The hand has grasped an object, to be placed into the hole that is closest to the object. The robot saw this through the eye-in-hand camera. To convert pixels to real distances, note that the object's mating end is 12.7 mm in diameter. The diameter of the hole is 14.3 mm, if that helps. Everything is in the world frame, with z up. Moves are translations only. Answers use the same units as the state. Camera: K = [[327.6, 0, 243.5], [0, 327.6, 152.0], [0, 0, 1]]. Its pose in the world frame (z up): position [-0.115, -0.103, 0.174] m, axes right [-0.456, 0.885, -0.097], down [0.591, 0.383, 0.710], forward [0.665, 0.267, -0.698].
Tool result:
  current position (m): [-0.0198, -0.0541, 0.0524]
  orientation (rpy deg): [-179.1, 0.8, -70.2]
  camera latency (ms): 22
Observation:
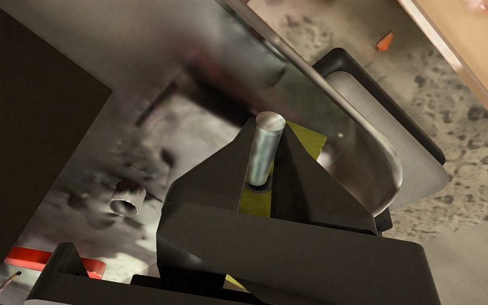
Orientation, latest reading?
[-179.1, 0.8, -70.2]
